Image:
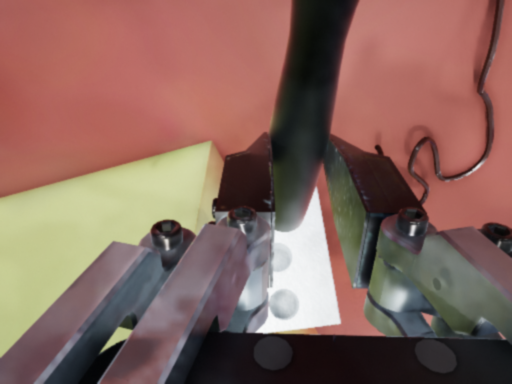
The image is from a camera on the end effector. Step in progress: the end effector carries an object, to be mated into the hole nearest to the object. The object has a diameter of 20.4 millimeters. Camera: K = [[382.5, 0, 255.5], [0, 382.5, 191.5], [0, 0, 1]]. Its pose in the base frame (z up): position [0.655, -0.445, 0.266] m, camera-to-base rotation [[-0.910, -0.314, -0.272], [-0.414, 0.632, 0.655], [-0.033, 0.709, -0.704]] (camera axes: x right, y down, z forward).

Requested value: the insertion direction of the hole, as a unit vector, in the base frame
[-0.39, 0.79, -0.47]

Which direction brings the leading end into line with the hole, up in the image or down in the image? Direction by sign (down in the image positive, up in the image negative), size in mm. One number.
8

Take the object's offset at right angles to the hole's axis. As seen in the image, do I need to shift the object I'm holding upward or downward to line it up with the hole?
downward

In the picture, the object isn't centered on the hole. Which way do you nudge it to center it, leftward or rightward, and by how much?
Leftward, 2 mm

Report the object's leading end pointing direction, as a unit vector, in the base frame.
[-0.38, 0.86, -0.35]

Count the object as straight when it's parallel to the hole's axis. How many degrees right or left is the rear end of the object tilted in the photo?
2° right.

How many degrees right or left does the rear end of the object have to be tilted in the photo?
2° left.

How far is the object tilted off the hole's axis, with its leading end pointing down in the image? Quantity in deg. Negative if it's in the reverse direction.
8

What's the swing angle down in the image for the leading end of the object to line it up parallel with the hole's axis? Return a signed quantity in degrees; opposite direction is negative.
-8

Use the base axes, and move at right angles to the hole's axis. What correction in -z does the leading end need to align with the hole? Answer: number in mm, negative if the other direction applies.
-7
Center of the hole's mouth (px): (277, 257)
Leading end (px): (283, 213)
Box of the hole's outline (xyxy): [262, 242, 292, 272]
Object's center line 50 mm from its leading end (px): (292, 163)
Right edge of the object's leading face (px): (304, 213)
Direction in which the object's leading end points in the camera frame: [0.00, 0.41, 0.91]

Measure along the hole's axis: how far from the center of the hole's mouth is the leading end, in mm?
Hard to tell from nearly end-on: roughly 86 to 116 mm. A side view would help.
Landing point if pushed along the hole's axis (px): (280, 246)
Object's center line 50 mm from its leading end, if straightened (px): (287, 180)
